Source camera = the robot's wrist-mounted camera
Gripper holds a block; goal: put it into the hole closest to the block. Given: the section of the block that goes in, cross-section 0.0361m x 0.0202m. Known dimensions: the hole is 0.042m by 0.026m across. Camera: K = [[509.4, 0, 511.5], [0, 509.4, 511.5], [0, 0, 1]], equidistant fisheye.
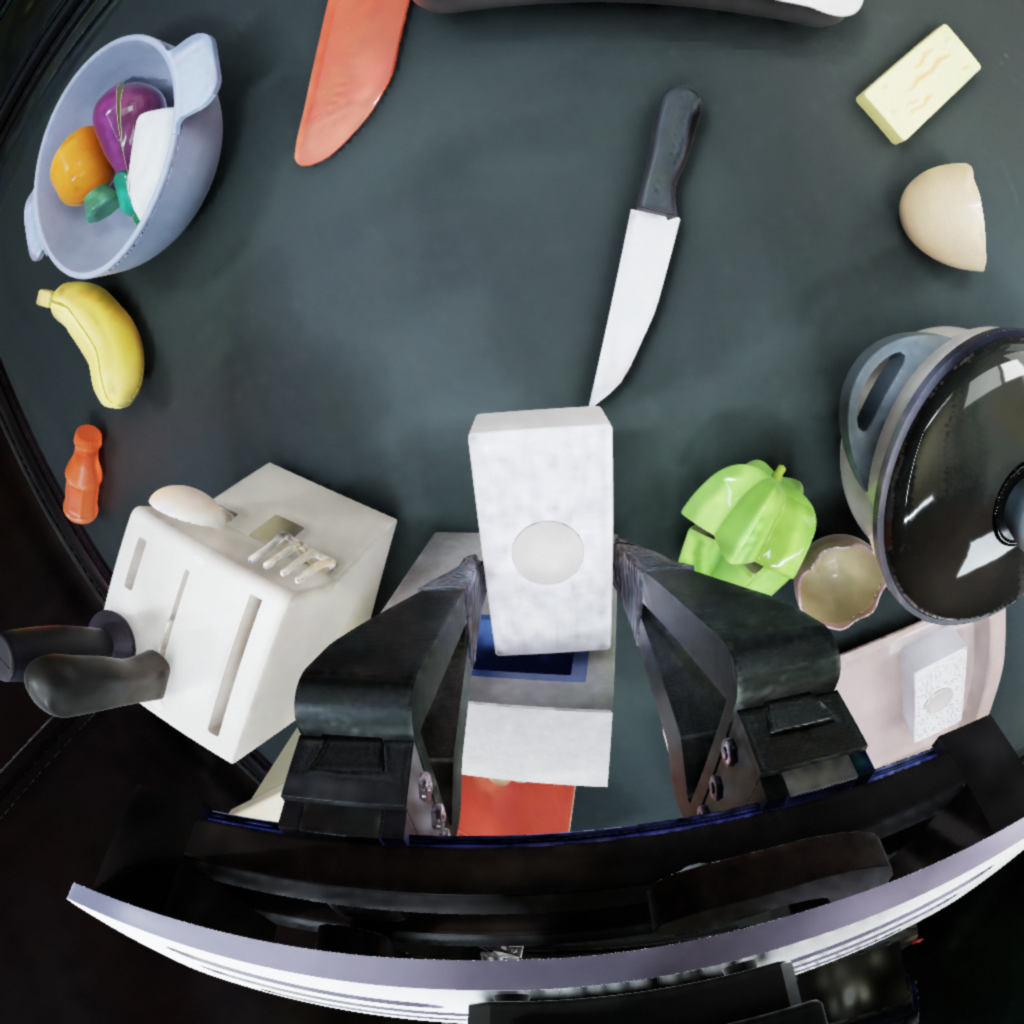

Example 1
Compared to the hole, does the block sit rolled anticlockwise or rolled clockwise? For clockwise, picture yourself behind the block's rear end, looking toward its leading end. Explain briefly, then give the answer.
Across its leading end, its midline runs from [497, 636] to [607, 630]
Matched to the hole, that would run from [498, 631] to [607, 635]
So it's rolled about 9° anticlockwise
Final answer: anticlockwise
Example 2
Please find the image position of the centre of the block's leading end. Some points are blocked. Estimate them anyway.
[552, 633]
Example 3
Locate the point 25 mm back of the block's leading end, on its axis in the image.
[548, 569]
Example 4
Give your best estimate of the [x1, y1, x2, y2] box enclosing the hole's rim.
[438, 618, 577, 675]
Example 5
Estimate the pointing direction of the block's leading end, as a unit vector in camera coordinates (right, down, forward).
[0.08, 0.90, 0.42]
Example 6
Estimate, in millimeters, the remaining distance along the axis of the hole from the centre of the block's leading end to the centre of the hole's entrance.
2.2 mm
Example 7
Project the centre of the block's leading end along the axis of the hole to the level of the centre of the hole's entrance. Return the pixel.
[552, 639]
